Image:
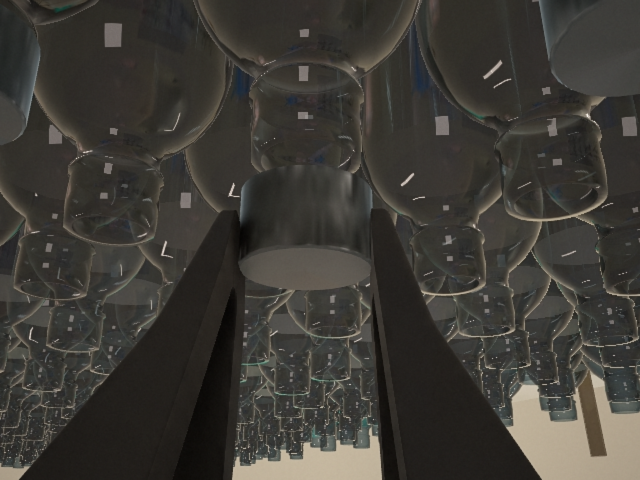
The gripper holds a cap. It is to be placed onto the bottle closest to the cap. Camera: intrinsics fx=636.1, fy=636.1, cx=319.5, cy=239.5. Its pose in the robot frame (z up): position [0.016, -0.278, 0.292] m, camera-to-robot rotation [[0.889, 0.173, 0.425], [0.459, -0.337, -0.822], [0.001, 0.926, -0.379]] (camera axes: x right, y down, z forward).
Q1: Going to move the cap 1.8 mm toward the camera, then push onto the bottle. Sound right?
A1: No. That move goes the wrong way. Shift the cap 1.8 mm away from the camera. Then push it straight on.
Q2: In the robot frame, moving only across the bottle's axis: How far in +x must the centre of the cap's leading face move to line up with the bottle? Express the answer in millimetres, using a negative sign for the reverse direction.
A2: 0.6
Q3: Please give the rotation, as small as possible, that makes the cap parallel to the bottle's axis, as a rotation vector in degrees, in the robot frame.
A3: [-1, 0, 0]
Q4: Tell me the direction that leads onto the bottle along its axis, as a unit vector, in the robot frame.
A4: [0.00, 0.00, -1.00]
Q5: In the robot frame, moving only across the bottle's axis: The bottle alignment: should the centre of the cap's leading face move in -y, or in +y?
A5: -y
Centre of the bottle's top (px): (306, 162)
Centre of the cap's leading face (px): (306, 195)
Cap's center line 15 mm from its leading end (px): (306, 261)
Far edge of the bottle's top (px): (305, 187)
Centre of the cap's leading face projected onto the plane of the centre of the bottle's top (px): (307, 158)
